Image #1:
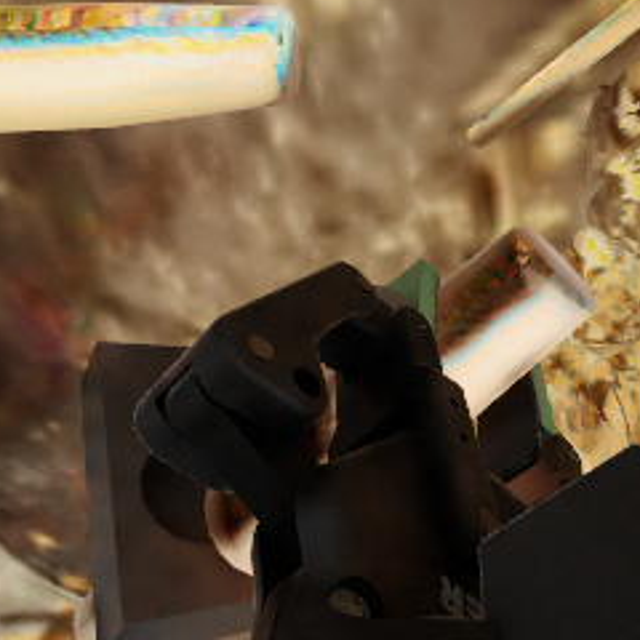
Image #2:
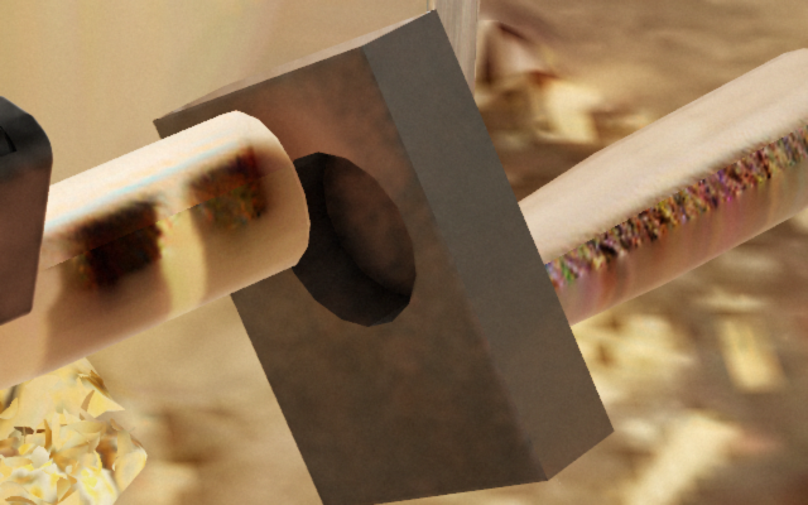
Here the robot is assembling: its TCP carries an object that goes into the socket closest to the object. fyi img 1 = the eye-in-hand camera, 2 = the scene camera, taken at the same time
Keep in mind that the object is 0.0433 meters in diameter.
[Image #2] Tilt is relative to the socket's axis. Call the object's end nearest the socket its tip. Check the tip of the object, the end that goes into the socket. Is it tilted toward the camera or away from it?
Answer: Toward the camera

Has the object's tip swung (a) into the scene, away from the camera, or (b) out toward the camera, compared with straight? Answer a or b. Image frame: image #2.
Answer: b

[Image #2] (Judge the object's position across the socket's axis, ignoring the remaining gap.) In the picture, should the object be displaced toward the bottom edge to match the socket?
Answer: Yes

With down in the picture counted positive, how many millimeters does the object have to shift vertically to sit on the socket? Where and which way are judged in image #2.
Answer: 22.3 mm

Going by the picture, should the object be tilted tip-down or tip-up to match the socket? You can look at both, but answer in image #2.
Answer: tip-up

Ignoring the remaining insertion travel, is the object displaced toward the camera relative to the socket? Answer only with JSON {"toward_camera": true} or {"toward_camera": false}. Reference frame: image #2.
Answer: {"toward_camera": false}

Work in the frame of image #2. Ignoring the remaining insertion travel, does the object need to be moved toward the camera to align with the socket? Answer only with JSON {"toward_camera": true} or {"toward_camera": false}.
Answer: {"toward_camera": true}
